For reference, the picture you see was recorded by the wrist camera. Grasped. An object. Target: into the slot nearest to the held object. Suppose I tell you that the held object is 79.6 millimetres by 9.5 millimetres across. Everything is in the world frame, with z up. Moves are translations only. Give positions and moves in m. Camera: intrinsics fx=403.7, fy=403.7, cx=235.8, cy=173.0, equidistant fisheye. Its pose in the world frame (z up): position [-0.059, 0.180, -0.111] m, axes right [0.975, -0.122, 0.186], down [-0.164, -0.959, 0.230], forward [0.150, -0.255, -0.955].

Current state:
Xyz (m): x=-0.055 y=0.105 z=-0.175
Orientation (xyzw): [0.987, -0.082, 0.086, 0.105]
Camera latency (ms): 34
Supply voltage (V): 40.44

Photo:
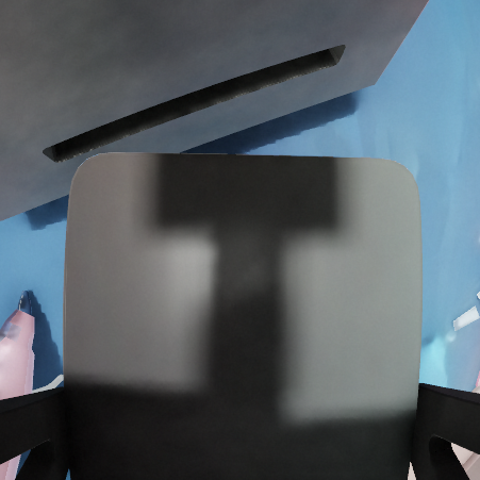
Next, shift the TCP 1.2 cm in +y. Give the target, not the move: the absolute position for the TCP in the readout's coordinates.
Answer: x=-0.055 y=0.117 z=-0.175

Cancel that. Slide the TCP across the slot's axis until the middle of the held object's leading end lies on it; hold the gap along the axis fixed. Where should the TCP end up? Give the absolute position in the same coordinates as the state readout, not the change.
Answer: x=-0.060 y=0.102 z=-0.178
